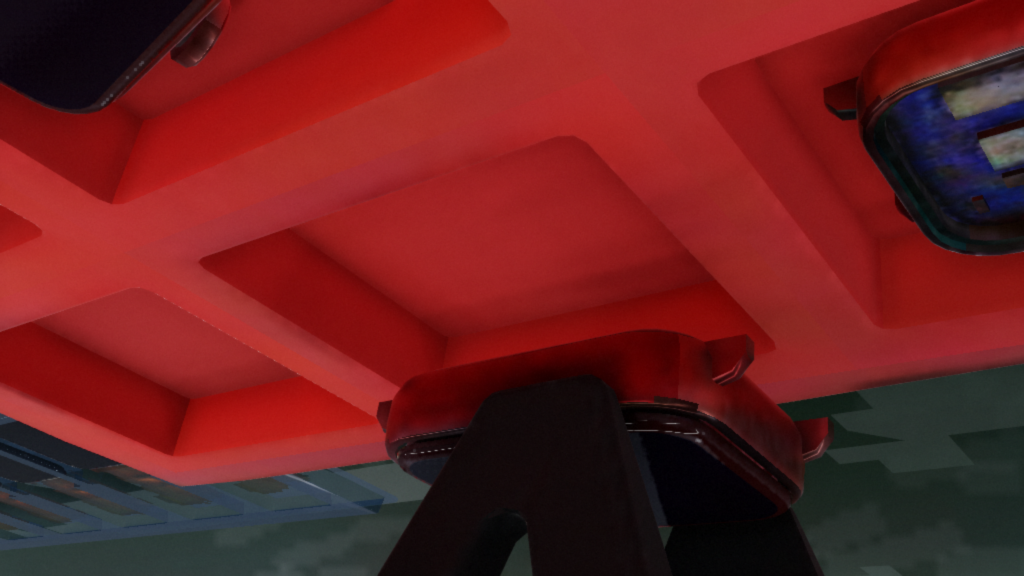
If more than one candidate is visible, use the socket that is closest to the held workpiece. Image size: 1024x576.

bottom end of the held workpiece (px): (597, 390)
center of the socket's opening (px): (486, 308)
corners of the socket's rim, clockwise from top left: (188, 263), (575, 131), (784, 353), (434, 411)
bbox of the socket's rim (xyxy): [188, 131, 784, 411]
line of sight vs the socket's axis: 62°
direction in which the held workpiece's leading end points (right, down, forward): [0.12, -0.86, 0.49]
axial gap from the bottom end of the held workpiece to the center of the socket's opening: 16.1 mm
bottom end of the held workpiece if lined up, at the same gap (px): (469, 411)
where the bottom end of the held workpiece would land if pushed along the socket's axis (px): (608, 278)

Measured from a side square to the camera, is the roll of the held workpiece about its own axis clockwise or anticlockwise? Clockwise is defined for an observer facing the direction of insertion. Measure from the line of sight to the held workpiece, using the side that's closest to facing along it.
anticlockwise

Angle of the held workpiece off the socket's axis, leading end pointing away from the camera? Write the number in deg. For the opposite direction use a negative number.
0

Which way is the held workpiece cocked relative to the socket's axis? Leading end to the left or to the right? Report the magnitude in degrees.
0°

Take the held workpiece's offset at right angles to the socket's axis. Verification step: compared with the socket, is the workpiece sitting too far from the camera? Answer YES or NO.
NO

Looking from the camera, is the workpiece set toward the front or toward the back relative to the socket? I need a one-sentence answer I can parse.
It is set toward the front.

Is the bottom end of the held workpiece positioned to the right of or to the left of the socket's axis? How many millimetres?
right, 16.0 mm

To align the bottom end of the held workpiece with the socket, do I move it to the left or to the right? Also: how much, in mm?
left, 16.0 mm
